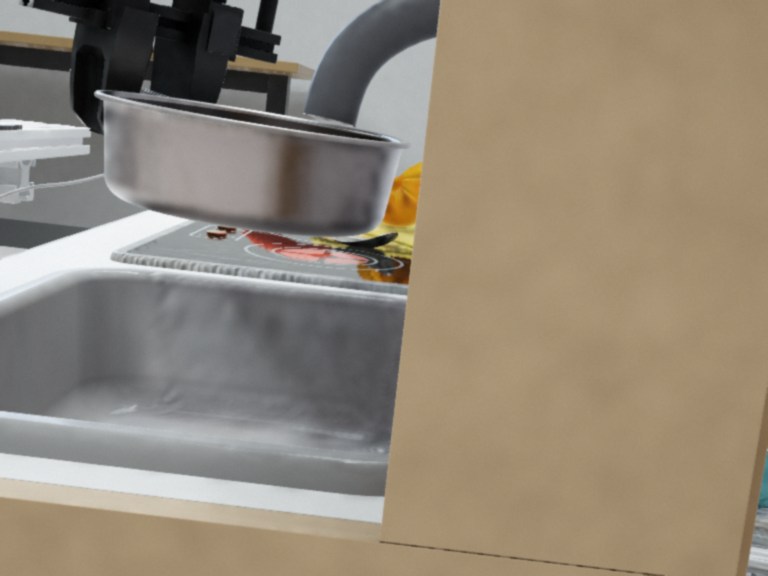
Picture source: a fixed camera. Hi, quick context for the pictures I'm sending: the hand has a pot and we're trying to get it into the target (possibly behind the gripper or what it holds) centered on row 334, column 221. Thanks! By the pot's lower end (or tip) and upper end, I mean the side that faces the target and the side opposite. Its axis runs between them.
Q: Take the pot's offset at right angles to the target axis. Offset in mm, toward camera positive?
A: 27.9 mm

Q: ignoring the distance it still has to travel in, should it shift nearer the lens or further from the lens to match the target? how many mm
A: further from the lens, 27.9 mm

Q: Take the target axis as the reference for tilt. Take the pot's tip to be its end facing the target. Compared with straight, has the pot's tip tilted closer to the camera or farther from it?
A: Farther from the camera.

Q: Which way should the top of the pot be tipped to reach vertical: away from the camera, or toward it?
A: away
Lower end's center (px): [244, 212]
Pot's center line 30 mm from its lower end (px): [257, 116]
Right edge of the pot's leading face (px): [372, 230]
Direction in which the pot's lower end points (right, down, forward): [-0.16, 0.97, 0.18]
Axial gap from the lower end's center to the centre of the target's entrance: 45.4 mm
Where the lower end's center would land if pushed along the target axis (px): [231, 353]
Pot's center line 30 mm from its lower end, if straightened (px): [252, 115]
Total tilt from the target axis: 3.4 degrees
